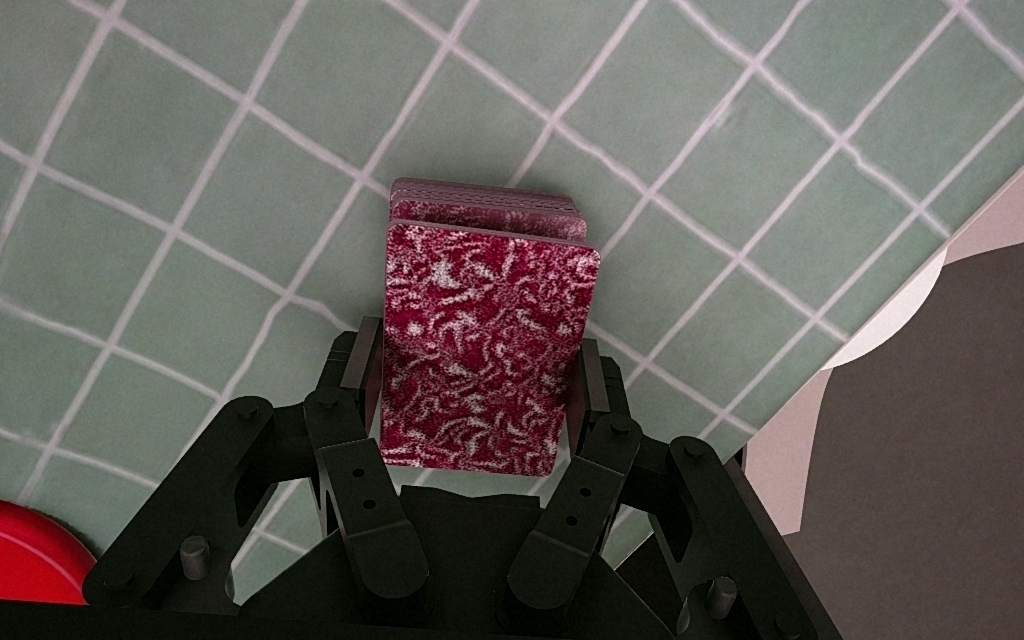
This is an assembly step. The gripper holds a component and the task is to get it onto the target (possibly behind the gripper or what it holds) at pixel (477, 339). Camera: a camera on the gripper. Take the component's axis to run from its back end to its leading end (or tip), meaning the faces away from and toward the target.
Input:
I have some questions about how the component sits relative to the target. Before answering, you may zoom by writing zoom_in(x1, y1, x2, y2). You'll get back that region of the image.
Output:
zoom_in(320, 160, 740, 580)
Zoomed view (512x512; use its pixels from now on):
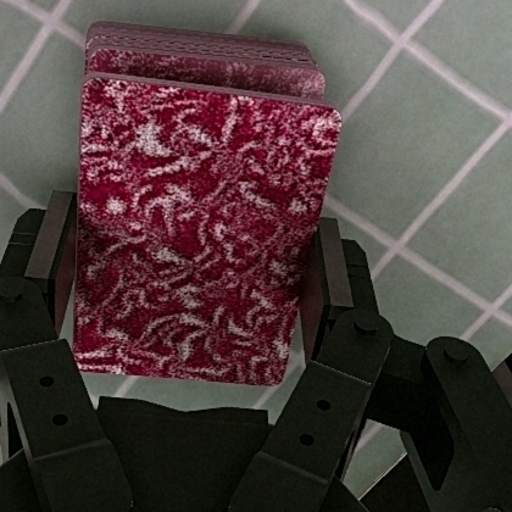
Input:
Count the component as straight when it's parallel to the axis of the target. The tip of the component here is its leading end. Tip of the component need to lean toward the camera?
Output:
No
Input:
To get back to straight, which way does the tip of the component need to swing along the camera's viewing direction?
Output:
Away from the camera
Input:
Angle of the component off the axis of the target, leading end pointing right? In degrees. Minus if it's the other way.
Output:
5
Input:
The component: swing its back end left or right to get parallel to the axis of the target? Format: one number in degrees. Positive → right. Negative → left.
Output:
5
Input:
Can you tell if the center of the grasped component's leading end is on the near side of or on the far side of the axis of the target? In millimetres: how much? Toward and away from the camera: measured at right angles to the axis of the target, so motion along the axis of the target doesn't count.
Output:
0 mm
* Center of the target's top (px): (192, 218)
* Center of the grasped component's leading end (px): (193, 242)
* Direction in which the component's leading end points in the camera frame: [0.00, -0.54, 0.84]
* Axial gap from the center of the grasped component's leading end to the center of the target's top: 13 mm
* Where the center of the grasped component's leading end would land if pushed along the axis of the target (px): (191, 218)
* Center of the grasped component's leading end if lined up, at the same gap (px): (193, 242)
